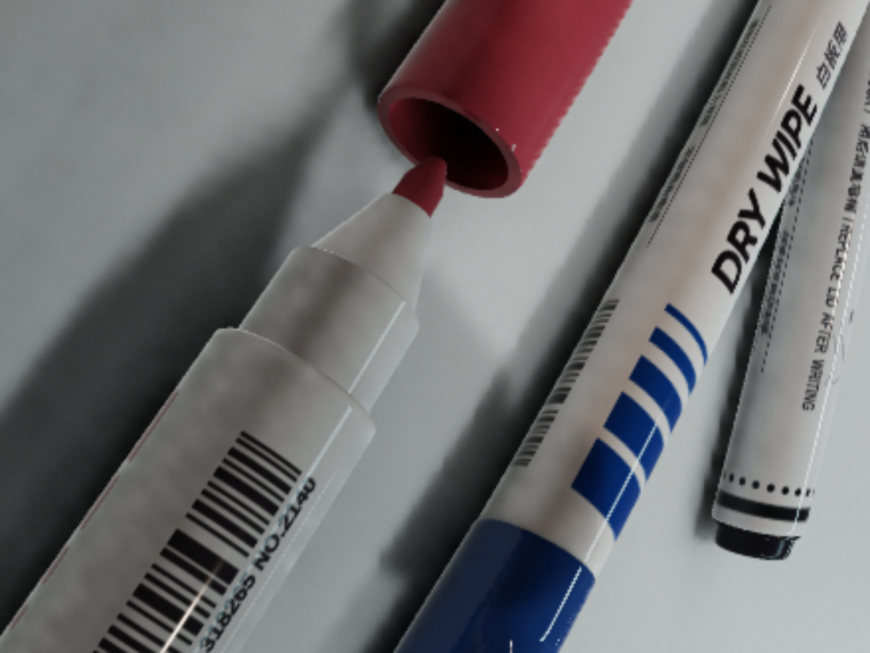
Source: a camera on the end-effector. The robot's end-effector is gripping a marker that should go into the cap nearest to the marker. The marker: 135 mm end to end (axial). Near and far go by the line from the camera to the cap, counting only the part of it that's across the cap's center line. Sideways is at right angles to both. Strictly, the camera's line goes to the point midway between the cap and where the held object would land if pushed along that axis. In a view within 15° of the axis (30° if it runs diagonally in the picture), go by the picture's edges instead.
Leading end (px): [440, 159]
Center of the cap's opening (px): [447, 145]
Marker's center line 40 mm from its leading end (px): [180, 554]
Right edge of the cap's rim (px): [505, 183]
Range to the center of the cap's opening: 11.1 cm
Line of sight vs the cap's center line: 62°
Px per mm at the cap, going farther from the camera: 5.2
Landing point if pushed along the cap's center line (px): [456, 135]
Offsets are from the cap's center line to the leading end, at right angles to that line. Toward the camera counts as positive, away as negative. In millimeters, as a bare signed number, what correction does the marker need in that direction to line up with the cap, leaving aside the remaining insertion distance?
-3
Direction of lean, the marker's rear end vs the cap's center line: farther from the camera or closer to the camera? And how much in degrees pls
Farther, 1°
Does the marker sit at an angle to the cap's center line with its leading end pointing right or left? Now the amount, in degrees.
Left, 1°
